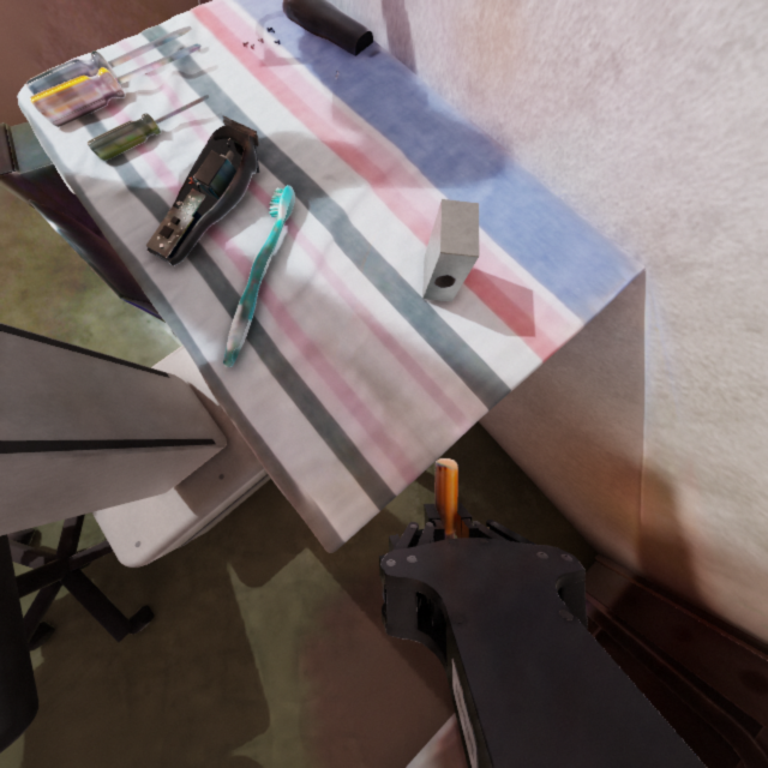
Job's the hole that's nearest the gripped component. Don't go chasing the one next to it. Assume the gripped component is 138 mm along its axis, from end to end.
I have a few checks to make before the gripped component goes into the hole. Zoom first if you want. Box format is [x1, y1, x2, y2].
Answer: [290, 240, 630, 580]
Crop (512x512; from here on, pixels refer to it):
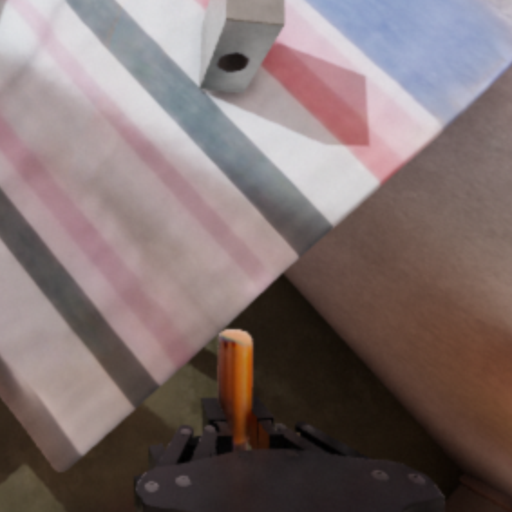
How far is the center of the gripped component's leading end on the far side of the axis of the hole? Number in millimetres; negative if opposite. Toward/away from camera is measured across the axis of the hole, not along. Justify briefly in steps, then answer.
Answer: Leading end at (235, 331), hole at (232, 62)
Gap along the axis ≈ 138.2 mm
Pushed straight in, it lands at (239, 60)
Its miss has a component of 2.3 px to the near side
Scale that way ≈ 1.16 px/mm
Offset = 2.3 / 1.16 = 2.0 mm
Answer: -2.0
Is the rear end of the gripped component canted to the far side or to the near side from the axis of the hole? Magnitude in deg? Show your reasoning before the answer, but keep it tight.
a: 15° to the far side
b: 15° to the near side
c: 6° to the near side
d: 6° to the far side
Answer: If it were straight, the gripped component would be seen about 94° from end-on
It's seen about 109° from end-on
Its rear end leans 109 - 94 = 15° to the far side, so its leading end points to the near side
Answer: a
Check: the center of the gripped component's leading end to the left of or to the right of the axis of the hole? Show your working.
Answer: Leading end at (235, 331), hole at (232, 62)
Gap along the axis ≈ 138.2 mm
Pushed straight in, it lands at (239, 60)
Its miss has a component of 6.7 px right
Scale that way ≈ 1.94 px/mm
Offset = 6.7 / 1.94 = 3.5 mm
Answer: right
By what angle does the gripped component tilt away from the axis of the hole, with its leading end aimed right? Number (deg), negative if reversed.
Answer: -1
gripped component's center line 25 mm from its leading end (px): (234, 386)
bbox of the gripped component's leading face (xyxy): [220, 326, 249, 336]
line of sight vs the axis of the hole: 55°
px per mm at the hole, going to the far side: 1.1
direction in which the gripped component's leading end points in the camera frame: [-0.01, -1.00, -0.04]
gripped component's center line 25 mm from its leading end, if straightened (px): (234, 391)
